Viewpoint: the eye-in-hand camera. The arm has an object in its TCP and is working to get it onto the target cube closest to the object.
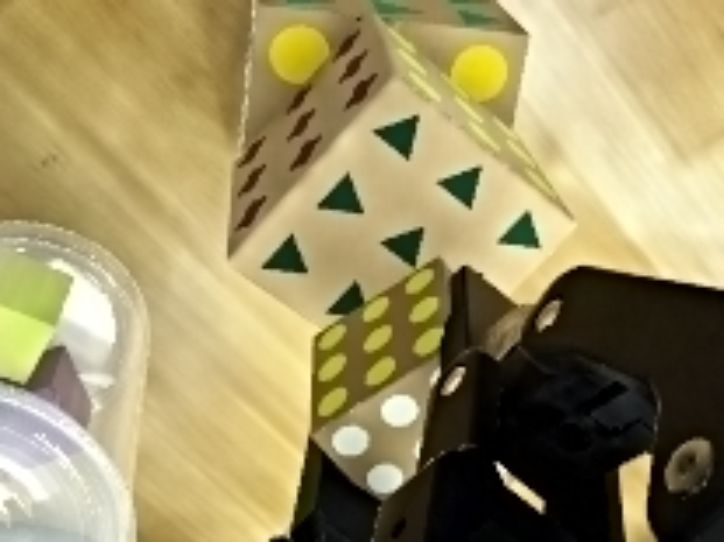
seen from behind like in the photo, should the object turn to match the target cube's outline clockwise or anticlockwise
anticlockwise
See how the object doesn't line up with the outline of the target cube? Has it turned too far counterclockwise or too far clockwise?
clockwise
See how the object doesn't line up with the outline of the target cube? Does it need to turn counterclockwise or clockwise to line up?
counterclockwise
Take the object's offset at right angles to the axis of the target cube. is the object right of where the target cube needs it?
no
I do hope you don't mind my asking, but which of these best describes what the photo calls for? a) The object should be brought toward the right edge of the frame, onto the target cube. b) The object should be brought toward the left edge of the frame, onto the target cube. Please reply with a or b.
a
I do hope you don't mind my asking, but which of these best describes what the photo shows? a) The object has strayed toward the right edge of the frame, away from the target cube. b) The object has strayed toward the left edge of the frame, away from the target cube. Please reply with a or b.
b
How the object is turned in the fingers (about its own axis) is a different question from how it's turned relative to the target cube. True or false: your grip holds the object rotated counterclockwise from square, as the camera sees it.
False
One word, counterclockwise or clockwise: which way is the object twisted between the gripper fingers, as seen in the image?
clockwise
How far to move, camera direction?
11 mm toward the camera.
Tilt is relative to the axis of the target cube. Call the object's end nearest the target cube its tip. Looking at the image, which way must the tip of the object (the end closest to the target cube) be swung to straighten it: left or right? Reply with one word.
left
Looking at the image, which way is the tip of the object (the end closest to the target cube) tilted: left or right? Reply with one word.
right
